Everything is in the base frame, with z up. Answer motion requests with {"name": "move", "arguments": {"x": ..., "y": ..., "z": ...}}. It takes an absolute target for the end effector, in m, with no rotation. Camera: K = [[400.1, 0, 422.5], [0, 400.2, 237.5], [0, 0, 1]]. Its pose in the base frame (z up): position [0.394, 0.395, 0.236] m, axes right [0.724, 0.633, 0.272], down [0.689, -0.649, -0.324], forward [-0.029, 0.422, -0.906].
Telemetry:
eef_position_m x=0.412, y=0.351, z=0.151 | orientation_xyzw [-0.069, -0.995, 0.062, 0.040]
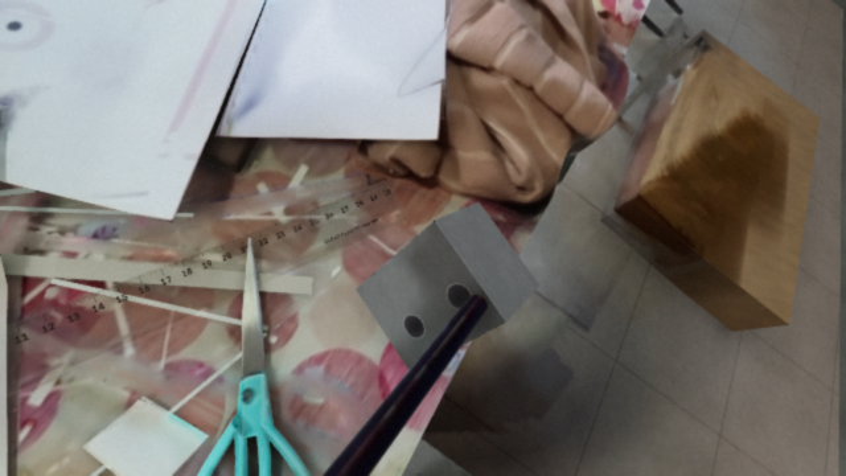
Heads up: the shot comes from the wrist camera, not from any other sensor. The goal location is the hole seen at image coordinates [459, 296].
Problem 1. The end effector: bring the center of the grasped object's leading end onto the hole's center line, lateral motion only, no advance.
{"name": "move", "arguments": {"x": 0.405, "y": 0.348, "z": 0.143}}
